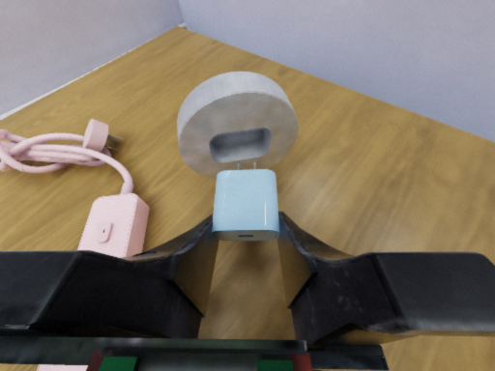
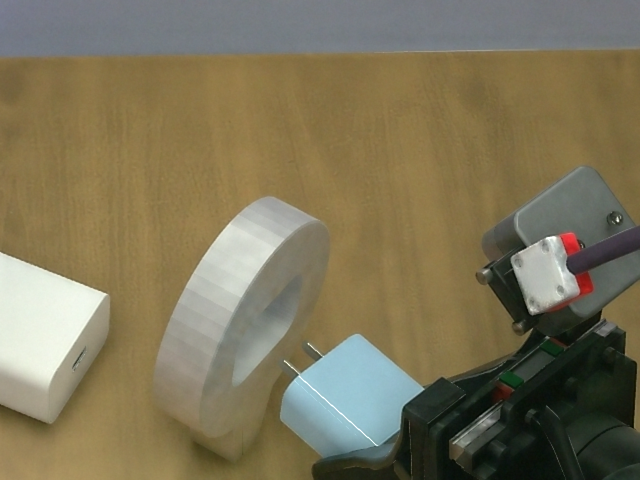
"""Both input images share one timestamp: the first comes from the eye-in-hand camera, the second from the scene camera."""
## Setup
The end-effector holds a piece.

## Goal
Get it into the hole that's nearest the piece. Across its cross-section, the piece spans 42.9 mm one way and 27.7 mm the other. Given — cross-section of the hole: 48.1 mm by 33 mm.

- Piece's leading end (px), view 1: (246, 162)
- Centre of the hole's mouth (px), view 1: (241, 146)
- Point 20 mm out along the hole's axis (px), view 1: (246, 166)
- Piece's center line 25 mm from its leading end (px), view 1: (246, 190)
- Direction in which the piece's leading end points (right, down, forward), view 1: [0.01, -0.88, 0.48]
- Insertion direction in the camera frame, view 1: [-0.22, -0.84, 0.50]
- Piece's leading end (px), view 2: (291, 351)
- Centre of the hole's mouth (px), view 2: (267, 330)
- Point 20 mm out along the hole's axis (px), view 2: (312, 354)
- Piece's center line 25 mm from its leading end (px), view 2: (337, 391)
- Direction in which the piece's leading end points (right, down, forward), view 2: [-0.71, -0.59, 0.40]
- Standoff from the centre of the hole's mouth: 10 mm
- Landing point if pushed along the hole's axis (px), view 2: (268, 339)
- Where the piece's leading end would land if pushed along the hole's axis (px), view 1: (244, 152)
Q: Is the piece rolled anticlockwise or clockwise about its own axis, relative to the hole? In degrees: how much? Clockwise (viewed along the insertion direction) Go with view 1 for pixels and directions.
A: 5.9 degrees anticlockwise
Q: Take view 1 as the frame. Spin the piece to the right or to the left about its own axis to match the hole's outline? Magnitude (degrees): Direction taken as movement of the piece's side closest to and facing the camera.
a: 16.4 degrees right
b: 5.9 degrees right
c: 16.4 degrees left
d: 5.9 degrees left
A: b
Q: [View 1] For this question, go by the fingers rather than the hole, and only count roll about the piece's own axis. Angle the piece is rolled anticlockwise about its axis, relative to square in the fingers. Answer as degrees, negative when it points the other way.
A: +1.8
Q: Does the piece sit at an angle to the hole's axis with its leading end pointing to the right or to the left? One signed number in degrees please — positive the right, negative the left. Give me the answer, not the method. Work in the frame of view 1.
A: +13.3
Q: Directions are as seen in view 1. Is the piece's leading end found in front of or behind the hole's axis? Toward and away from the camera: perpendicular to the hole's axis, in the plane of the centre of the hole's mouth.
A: Behind
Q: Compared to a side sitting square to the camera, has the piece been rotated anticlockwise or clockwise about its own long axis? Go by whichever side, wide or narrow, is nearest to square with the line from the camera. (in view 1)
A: Anticlockwise
